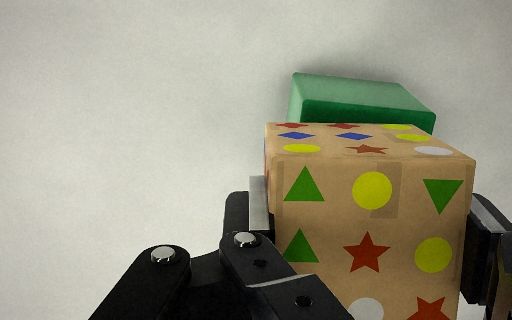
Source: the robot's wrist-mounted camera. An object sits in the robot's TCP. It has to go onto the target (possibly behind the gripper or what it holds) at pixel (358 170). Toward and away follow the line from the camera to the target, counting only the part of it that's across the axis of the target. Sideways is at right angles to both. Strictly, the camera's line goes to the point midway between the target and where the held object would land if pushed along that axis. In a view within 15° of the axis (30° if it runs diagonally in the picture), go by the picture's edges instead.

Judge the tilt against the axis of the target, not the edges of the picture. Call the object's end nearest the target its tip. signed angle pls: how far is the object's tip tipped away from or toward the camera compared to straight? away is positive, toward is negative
+7°

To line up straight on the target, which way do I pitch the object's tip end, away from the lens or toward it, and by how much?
Toward the lens, 7°

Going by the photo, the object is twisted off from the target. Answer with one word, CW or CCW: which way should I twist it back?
CW

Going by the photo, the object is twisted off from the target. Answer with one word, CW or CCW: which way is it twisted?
CCW

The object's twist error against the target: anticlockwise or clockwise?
The twist error is anticlockwise.

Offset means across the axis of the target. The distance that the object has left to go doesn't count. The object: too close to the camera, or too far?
Too far

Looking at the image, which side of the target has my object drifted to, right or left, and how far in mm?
Left, 11.8 mm

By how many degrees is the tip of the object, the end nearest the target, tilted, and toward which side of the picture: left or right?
3° to the left

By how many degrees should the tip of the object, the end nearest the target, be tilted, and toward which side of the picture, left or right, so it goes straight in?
3° to the right

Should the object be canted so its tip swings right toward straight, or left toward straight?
Right
